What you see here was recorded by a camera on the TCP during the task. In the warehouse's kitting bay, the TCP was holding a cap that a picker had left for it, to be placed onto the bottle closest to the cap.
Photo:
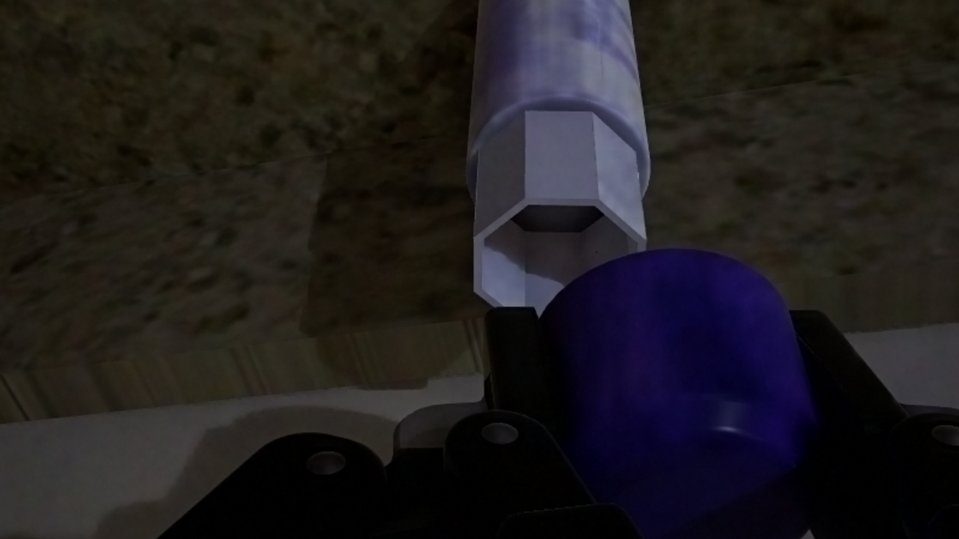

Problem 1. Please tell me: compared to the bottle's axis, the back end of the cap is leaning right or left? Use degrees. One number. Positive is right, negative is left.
3.5

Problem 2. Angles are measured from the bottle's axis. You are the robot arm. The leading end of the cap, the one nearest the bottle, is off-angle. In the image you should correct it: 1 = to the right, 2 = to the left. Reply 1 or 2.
1

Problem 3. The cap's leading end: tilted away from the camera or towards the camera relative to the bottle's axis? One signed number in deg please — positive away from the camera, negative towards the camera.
-3.8

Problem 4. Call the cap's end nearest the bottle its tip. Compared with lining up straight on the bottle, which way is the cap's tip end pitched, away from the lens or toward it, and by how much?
Toward the lens, 3.8°

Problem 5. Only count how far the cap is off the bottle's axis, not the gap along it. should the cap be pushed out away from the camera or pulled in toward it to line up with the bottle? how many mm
pushed out away from the camera, 13.4 mm

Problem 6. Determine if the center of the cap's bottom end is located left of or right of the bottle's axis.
Right

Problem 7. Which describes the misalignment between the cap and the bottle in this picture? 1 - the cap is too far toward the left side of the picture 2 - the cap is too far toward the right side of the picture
2

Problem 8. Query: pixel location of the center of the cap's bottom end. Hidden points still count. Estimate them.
x=657, y=337

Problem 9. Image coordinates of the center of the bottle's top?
x=559, y=266

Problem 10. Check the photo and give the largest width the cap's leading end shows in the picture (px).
259

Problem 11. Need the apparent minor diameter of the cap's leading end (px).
173

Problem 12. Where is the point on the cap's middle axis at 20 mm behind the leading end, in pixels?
x=680, y=449

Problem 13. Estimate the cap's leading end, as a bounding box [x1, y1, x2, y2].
[530, 242, 786, 418]

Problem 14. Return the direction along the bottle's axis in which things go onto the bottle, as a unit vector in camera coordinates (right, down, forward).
[0.06, -0.63, 0.77]

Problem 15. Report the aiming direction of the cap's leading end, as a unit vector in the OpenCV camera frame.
[-0.01, -0.67, 0.74]

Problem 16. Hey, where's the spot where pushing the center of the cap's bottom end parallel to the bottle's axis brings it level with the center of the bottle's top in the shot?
x=640, y=196

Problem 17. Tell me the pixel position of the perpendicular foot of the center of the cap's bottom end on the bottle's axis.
x=563, y=409

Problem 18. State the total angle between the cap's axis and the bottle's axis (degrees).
5.1

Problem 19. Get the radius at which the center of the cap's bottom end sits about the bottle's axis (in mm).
19.6
